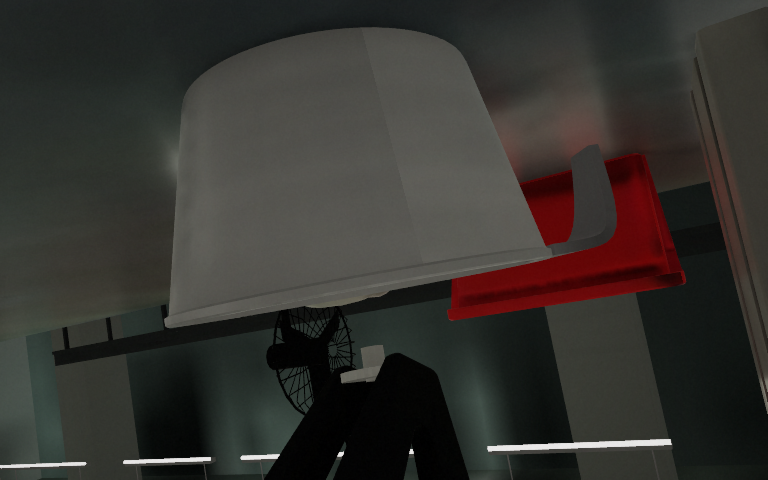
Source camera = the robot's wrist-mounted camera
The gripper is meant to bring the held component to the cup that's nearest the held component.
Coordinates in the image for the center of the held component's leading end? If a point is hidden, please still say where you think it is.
(371, 347)

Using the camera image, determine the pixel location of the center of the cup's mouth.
(363, 293)

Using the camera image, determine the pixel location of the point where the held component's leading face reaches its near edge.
(371, 345)

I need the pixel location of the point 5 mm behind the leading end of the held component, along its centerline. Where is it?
(375, 368)

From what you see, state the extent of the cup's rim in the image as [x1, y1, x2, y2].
[180, 259, 539, 326]

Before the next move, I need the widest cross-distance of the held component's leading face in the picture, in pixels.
22 px

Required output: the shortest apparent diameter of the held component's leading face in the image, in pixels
2 px

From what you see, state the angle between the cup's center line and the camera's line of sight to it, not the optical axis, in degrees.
89.1 deg

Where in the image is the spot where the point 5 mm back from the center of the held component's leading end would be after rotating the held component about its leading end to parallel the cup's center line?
(375, 368)

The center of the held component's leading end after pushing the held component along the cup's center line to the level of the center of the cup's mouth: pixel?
(362, 292)

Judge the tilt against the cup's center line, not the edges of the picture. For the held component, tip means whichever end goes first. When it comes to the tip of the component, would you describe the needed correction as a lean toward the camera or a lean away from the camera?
Toward

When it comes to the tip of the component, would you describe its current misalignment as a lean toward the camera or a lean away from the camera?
Away

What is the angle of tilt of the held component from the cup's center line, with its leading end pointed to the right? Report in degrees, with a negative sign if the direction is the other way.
1.7
